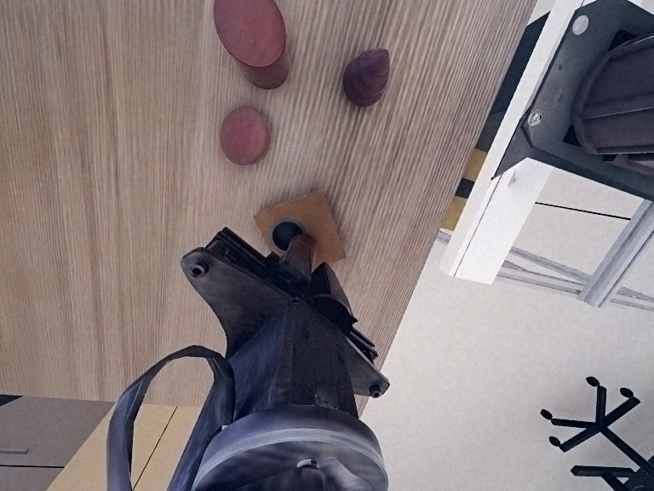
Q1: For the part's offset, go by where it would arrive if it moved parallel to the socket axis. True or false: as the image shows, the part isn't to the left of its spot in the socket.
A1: True

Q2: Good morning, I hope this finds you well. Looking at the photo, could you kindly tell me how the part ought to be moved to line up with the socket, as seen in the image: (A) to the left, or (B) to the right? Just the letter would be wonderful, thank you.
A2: A

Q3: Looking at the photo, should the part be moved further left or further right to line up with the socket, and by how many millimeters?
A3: Further left, 14 mm

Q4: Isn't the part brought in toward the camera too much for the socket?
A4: No

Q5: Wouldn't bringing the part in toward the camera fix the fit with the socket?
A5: Yes

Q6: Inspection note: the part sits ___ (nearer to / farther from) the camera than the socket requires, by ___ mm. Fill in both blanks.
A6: Farther from, 8 mm
